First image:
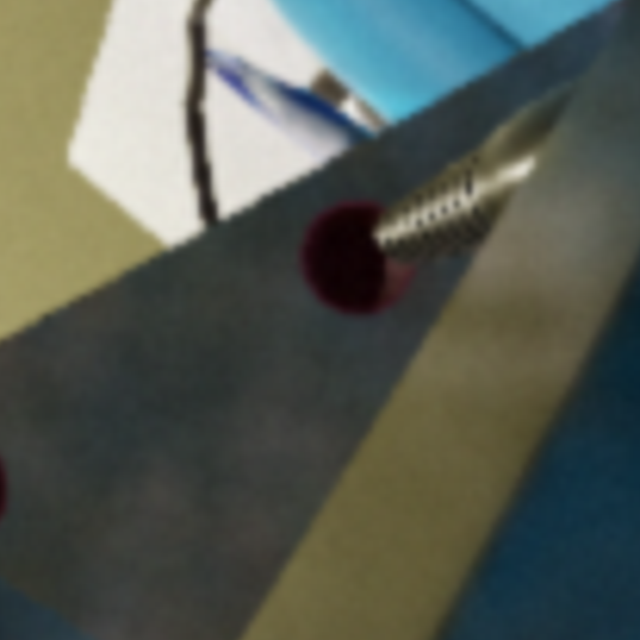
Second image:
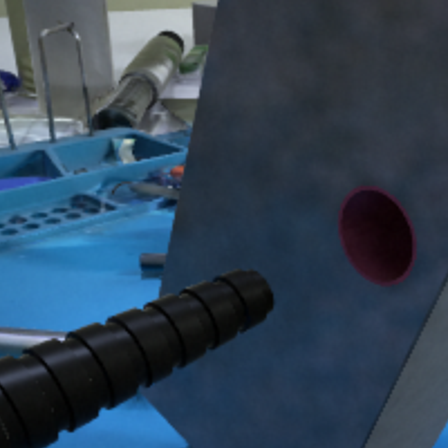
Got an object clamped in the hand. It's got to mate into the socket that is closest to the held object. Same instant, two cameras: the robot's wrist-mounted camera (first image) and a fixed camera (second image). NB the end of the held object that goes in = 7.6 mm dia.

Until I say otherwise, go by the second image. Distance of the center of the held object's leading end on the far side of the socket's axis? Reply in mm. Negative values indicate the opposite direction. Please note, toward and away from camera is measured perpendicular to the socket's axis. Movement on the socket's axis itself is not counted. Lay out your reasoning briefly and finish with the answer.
Leading end at x=260, y=290, socket at x=376, y=236
Gap along the axis ≈ 18.7 mm
Pushed straight in, it lands at x=372, y=246
Its miss has a component of 7.2 px to the far side
Scale that way ≈ 5.59 px/mm
Offset = 7.2 / 5.59 = 1.3 mm
So: 1.3
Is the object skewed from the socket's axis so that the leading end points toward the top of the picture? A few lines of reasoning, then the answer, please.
Leading end at x=260, y=290
10 mm back along its center line: x=181, y=327
If it were straight, that would be at x=184, y=320
The difference has a component of 5.7 px toward the bottom of the picture
At about 9.95 px/mm, that's 5.7 / 9.95 = 0.6 mm
Its rear end leans asin(0.6 / 10) = 3° that way, so its leading end points toward the top of the picture
So: yes
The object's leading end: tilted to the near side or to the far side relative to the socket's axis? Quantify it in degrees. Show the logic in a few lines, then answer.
If it were straight, the object would be seen about 54° from end-on
It's seen about 60° from end-on
Its rear end leans 60 - 54 = 6° to the far side, so its leading end points to the near side
So: near side, 6°
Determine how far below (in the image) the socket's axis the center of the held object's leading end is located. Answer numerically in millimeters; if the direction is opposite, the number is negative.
0.9
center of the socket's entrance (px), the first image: x=358, y=257
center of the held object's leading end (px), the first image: x=402, y=236
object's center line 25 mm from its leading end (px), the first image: x=488, y=200
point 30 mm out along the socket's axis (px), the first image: x=410, y=233
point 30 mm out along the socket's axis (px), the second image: x=175, y=314
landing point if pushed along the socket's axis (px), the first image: x=370, y=251
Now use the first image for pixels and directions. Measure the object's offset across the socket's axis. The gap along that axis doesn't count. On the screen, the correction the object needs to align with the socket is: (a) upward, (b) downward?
(b) downward
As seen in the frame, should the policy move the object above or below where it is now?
Below
